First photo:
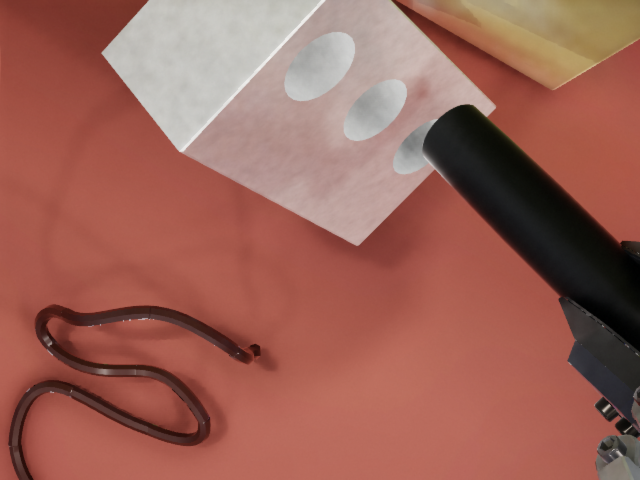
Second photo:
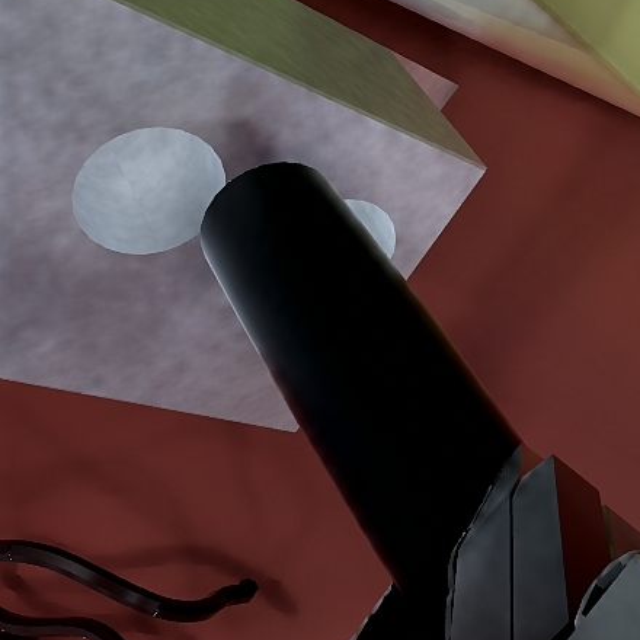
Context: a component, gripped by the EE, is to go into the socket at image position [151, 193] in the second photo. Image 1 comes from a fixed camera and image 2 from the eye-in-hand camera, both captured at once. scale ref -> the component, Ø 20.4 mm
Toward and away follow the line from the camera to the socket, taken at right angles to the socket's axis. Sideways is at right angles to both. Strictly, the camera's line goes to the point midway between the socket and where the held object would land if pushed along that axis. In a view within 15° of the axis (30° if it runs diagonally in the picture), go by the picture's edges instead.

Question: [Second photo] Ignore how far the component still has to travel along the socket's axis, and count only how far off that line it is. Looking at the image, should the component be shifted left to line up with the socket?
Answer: Yes

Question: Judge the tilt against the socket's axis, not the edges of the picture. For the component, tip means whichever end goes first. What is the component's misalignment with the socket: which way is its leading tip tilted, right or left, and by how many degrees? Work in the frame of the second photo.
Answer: Left, 2 degrees

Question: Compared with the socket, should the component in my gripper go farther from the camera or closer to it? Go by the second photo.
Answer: It should go farther from the camera.

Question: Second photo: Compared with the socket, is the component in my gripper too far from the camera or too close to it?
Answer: It's too close to the camera.
